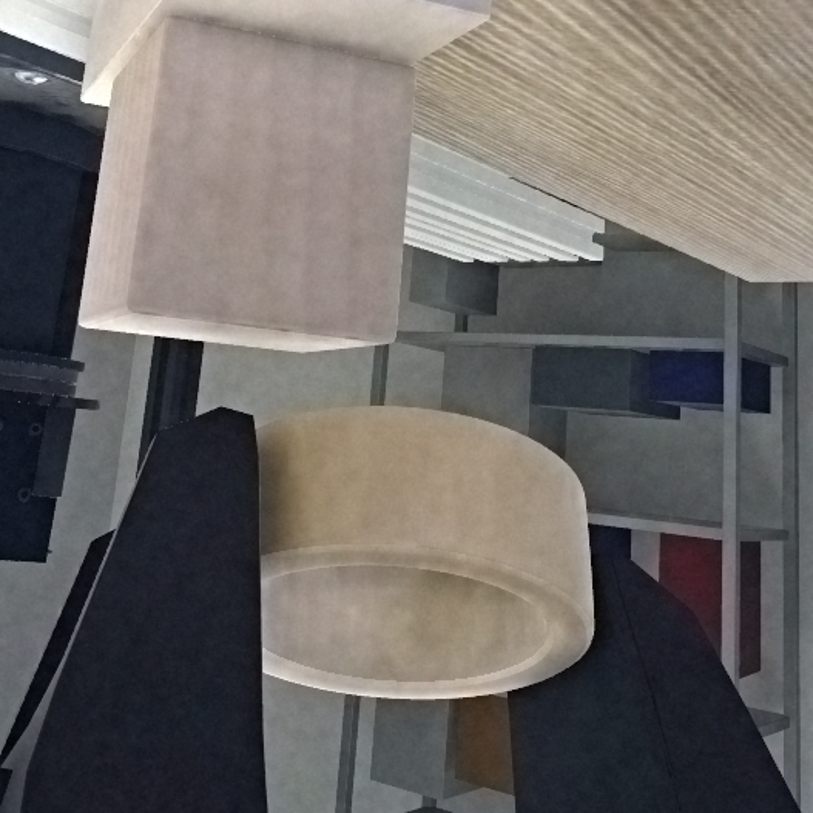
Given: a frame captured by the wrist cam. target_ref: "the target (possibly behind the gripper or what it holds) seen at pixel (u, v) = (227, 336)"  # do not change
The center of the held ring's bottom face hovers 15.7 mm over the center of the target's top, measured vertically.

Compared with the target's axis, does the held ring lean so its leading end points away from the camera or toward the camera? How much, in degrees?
away, 28 degrees
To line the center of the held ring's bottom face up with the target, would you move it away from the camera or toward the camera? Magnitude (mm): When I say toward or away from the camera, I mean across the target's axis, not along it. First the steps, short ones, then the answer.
Leading end at x=395, y=499, target at x=227, y=336
Gap along the axis ≈ 15.7 mm
Pushed straight on, it lands at x=407, y=356
Its miss has a component of 3.8 px away from the camera
Scale that way ≈ 0.67 px/mm
Offset = 3.8 / 0.67 = 5.7 mm
Answer: toward, 5.7 mm
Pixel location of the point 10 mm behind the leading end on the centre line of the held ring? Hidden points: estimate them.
x=392, y=588
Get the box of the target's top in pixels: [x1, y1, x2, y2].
[73, 311, 401, 354]
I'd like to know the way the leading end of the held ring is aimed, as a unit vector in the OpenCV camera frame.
[0.07, -0.72, 0.69]
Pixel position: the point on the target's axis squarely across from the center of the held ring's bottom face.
x=210, y=484
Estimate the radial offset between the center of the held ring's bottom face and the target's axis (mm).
21.1 mm
